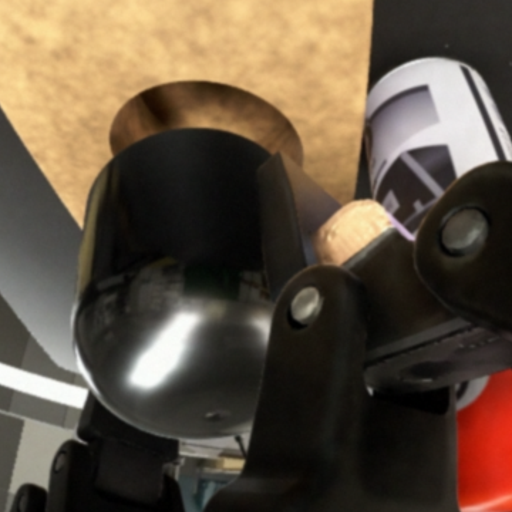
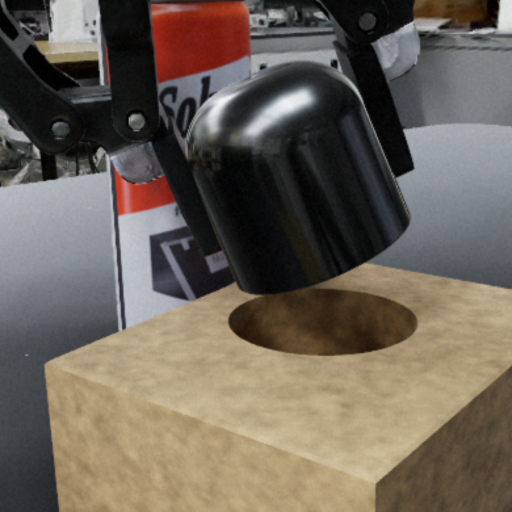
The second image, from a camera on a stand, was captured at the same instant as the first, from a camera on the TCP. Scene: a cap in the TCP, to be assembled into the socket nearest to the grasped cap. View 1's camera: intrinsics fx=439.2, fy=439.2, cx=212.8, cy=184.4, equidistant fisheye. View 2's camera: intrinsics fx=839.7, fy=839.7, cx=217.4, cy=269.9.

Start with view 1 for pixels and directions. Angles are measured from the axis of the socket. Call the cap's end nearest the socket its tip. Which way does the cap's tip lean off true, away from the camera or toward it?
Away
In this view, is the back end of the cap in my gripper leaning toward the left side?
No
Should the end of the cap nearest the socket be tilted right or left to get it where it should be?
right
